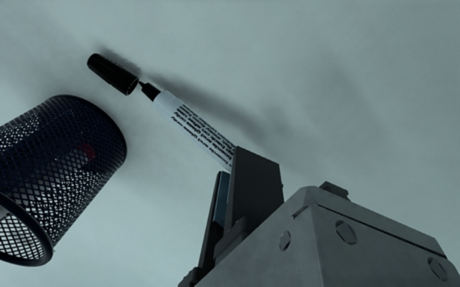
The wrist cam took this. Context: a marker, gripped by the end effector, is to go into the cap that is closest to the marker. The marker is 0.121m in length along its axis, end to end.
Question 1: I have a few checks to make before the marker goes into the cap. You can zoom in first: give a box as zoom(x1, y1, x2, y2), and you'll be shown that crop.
zoom(100, 10, 200, 110)
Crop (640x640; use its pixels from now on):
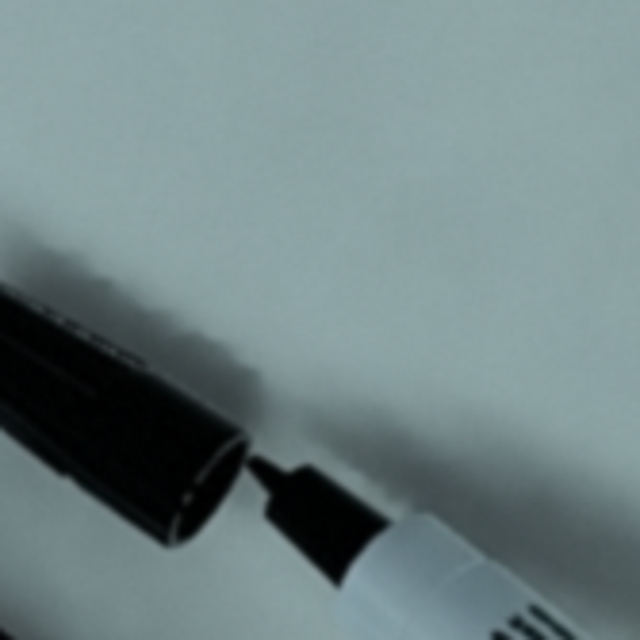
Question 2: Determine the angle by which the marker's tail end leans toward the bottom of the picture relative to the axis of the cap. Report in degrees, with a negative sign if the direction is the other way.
5
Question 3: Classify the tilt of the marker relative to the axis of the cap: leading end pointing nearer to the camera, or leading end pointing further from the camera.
further
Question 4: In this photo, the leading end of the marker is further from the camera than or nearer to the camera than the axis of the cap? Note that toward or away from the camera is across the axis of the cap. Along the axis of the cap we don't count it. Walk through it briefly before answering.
Leading end at (252, 461), cap at (211, 491)
Gap along the axis ≈ 2.8 mm
Pushed straight in, it lands at (230, 446)
Its miss has a component of 9.5 px nearer to the camera
Scale that way ≈ 2.23 px/mm
Offset = 9.5 / 2.23 = 4.3 mm
=> nearer
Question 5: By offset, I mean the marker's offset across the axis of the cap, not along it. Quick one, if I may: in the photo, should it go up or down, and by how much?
Down, 5.3 mm
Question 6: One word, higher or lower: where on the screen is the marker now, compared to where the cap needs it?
higher
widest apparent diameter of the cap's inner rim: 122 px
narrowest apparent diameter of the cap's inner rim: 29 px
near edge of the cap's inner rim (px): (197, 483)
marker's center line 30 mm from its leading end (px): (456, 628)
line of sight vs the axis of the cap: 77°
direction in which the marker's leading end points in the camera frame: [-0.77, -0.63, 0.12]
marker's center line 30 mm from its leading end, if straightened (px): (486, 619)
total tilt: 18°
